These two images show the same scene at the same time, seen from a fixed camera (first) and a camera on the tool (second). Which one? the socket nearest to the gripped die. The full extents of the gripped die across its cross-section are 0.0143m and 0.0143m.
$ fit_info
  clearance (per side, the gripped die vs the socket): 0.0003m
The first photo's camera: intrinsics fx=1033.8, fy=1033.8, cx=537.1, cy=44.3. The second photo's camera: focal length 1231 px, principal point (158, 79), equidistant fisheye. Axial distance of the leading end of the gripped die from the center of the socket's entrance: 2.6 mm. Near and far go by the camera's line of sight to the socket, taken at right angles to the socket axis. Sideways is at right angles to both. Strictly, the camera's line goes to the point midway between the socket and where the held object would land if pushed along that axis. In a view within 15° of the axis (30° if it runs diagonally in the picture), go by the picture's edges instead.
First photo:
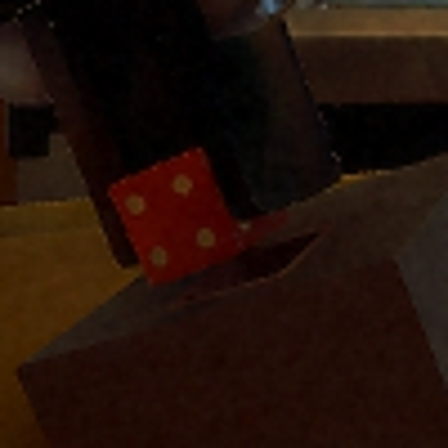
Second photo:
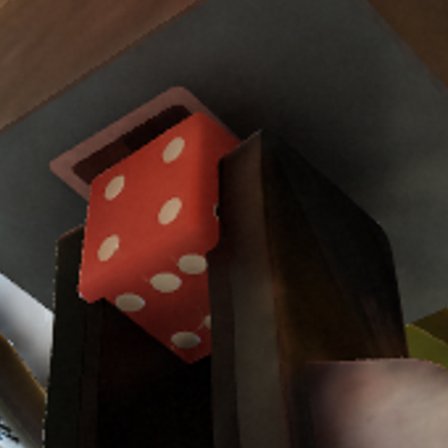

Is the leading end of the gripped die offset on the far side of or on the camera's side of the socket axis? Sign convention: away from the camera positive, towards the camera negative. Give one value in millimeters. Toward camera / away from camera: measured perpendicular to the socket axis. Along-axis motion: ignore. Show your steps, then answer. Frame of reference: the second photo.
The second photo: leading end at (194, 184), socket at (174, 182)
The first photo: leading end at (224, 254), socket at (256, 263)
Let g be the gap along the axis, d the offset away from the second photo's camera, and s the offset to the right in the second photo
s ≈ 2.0 mm
In the second photo it looks -0.2 mm out along the axis: 0.72 g + 0.7 d - 0.01 s = -0.2
In the first photo it looks -3.2 mm across the axis (right is positive): 0.99 d - 0.11 s = -3.2
Solving: g = 2.7 mm, d = -3.0 mm
Final answer: -3.0

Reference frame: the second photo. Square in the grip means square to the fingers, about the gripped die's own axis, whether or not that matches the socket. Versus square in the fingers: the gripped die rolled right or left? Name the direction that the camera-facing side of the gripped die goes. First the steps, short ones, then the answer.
Across its leading end, its midline runs from (140, 217) to (252, 148)
Square in the fingers, that would run from (137, 215) to (255, 151)
So it's rolled about 4° left
Final answer: left

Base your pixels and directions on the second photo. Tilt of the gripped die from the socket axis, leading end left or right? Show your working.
Leading end at (194, 184)
10 mm back along its center line: (191, 265)
If it were straight, that would be at (179, 263)
The difference has a component of 12.0 px right
At about 11.28 px/mm, that's 12.0 / 11.28 = 1.1 mm
Its tail end leans asin(1.1 / 10) = 6° that way, so its leading end points left
Final answer: left

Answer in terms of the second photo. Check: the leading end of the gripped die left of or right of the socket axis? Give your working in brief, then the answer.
Leading end at (194, 184), socket at (174, 182)
Gap along the axis ≈ 2.6 mm
Pushed straight in, it lands at (198, 165)
Its miss has a component of 20.6 px right
Scale that way ≈ 10.34 px/mm
Offset = 20.6 / 10.34 = 2.0 mm
Final answer: right

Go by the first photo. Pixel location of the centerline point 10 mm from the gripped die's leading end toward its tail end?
(193, 185)

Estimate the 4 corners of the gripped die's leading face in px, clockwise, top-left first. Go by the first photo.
(149, 290), (208, 253), (293, 220), (241, 254)

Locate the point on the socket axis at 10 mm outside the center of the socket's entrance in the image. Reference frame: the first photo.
(227, 195)

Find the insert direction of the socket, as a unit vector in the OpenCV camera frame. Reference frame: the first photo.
[0.35, 0.93, 0.13]

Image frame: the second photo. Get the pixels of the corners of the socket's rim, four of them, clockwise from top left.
(68, 168), (178, 102), (281, 196), (170, 253)

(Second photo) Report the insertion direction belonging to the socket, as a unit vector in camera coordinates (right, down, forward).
[0.16, -0.64, 0.75]

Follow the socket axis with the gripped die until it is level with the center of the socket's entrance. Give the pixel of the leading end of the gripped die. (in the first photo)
(231, 271)

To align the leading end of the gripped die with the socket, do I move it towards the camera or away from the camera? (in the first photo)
towards
